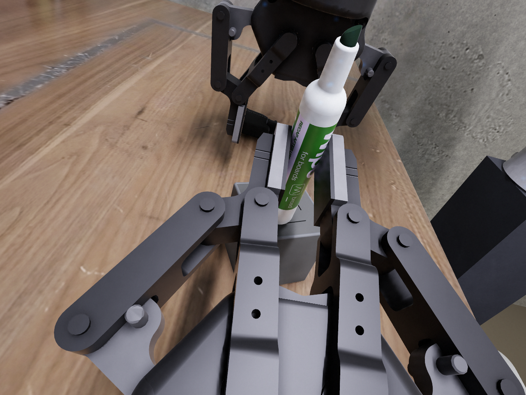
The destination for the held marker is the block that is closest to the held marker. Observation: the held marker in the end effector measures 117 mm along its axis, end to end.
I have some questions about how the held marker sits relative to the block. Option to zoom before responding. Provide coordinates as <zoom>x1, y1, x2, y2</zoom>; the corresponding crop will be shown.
<zoom>140, 50, 410, 320</zoom>
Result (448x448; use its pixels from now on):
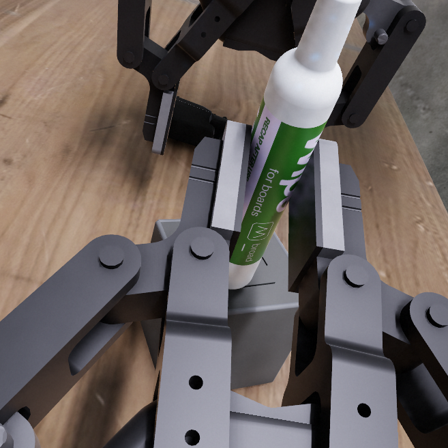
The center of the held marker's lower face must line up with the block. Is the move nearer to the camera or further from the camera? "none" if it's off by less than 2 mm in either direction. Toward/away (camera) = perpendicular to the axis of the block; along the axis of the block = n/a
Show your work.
Lower end at (229, 268), block at (234, 259)
Gap along the axis ≈ 6.4 mm
Pushed straight on, it lands at (225, 280)
Its miss has a component of 22.3 px nearer to the camera
Scale that way ≈ 1.67 px/mm
Offset = 22.3 / 1.67 = 13.4 mm
So: Further
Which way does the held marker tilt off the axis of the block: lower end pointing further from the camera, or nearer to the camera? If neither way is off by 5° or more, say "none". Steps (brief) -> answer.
If it were straight, the held marker would be seen about 49° from end-on
It's seen about 31° from end-on
Its tail end leans 49 - 31 = 18° nearer to the camera, so its lower end points further from the camera
So: Further
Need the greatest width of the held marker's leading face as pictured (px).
48
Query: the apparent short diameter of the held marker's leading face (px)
41
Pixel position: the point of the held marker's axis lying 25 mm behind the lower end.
(244, 232)
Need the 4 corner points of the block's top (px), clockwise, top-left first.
(154, 219), (265, 215), (320, 303), (194, 317)
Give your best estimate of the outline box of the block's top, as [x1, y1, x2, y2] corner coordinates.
[154, 215, 320, 317]
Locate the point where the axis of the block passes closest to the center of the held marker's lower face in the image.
(239, 248)
